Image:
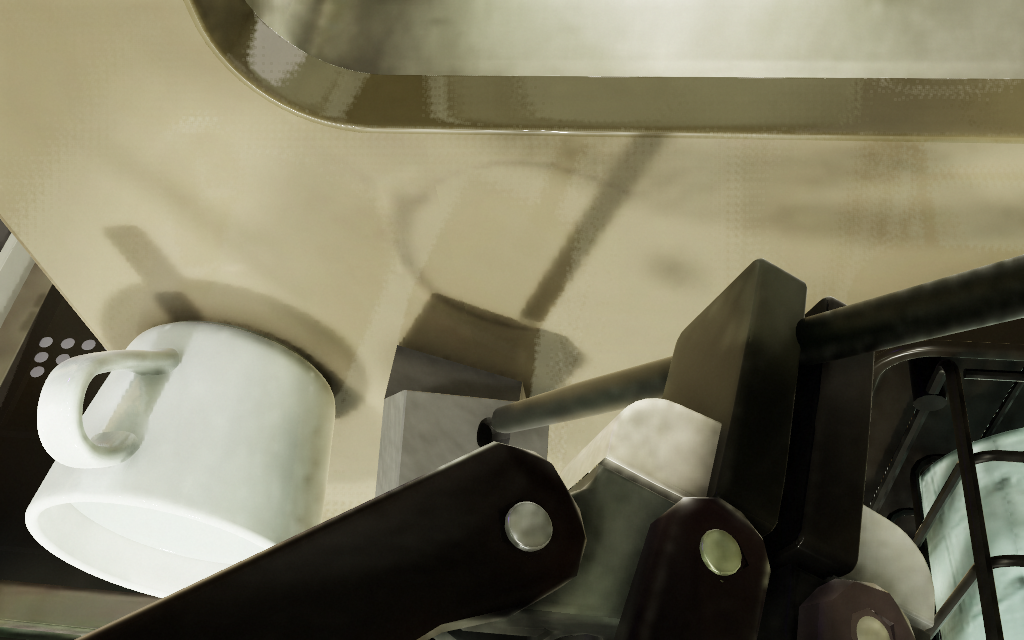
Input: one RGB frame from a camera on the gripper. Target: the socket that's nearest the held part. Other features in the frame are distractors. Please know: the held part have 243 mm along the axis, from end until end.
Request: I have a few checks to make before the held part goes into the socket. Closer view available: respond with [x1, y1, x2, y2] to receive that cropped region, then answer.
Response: [450, 370, 550, 470]
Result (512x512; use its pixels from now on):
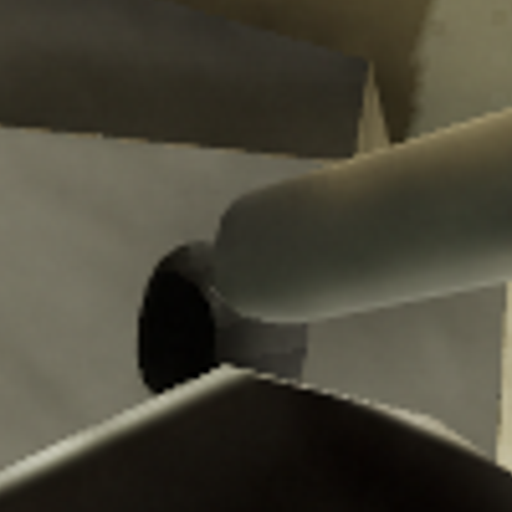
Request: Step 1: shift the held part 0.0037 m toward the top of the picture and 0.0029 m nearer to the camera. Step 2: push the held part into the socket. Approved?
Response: No. That move goes the wrong way. Swing the held part's back end 6° further from the camera, pivoting on its leading end. Shift the held part 0.0037 m toward the bottom of the picture and 0.0029 m nearer to the camera. Then push it straight in.
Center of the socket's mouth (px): [223, 332]
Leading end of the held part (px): [273, 257]
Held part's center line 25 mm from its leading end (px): [376, 231]
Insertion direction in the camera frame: [-0.32, 0.17, 0.93]
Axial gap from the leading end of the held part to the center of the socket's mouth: 0.0027 m
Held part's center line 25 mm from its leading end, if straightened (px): [421, 225]
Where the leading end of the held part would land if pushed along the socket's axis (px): [258, 261]
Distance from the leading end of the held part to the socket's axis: 0.0047 m
